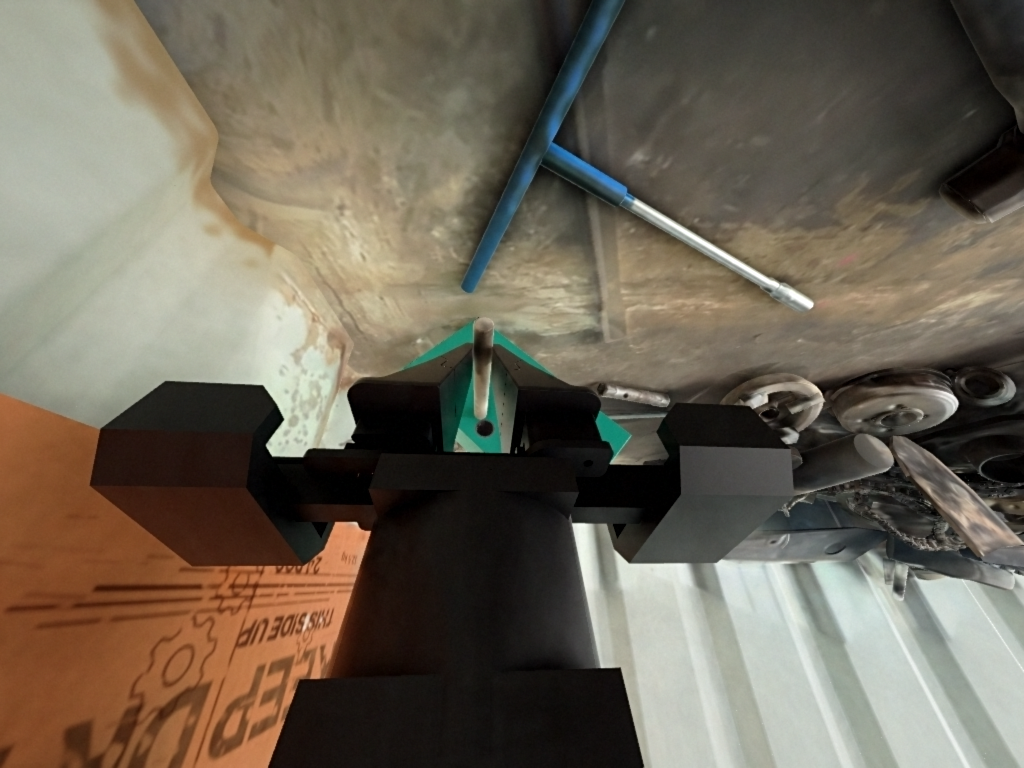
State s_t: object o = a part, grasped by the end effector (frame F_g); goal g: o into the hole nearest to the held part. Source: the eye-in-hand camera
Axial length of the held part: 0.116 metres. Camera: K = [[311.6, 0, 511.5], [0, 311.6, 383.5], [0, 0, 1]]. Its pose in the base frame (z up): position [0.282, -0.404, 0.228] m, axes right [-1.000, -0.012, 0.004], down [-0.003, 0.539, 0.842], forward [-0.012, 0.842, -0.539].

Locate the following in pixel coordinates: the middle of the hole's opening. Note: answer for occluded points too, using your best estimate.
[484, 428]

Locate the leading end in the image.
[480, 414]

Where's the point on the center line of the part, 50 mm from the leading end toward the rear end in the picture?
[481, 386]

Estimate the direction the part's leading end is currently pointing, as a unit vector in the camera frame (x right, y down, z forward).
[-0.10, 0.46, 0.88]

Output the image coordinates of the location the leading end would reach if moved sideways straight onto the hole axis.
[485, 425]

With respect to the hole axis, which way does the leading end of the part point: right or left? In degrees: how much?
0.0°

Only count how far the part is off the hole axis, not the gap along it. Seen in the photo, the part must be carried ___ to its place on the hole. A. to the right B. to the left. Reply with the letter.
A

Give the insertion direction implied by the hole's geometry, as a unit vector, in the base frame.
[0.09, 1.00, 0.00]

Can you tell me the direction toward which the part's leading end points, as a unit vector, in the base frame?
[0.09, 0.99, -0.09]

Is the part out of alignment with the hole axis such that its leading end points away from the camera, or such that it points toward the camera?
away

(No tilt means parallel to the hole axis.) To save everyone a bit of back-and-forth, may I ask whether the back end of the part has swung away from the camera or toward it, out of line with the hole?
Toward

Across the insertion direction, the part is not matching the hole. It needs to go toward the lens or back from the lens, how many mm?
Toward the lens, 10 mm.

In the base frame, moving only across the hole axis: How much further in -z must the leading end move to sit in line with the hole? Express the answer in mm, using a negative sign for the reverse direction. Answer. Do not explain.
-10

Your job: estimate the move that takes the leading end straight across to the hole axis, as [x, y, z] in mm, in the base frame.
[-4.1, 0.4, 9.8]
